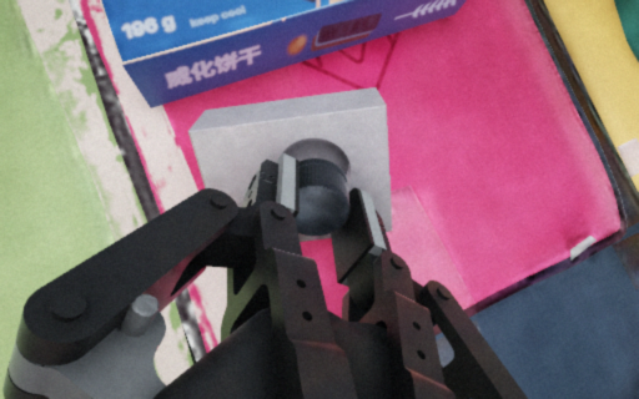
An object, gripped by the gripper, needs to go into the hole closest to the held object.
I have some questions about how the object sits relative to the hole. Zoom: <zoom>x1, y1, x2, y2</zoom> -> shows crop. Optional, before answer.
<zoom>240, 110, 380, 250</zoom>
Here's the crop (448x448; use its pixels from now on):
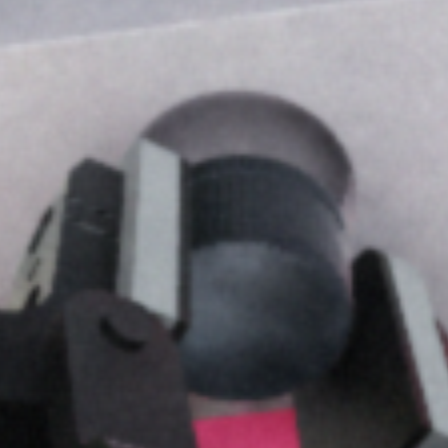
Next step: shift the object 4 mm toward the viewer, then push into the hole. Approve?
No. Tilt the object's back end 10° toward the viewer, pivoting on its leading end. Then make that move, and guide it straight in.
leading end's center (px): (241, 240)
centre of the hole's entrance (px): (236, 203)
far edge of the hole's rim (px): (238, 307)
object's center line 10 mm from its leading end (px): (242, 287)
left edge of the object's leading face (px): (135, 241)
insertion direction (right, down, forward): [-0.02, -0.48, 0.88]
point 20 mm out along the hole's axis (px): (237, 273)
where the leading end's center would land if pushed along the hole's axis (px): (241, 229)
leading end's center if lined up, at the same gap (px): (237, 214)
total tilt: 10°
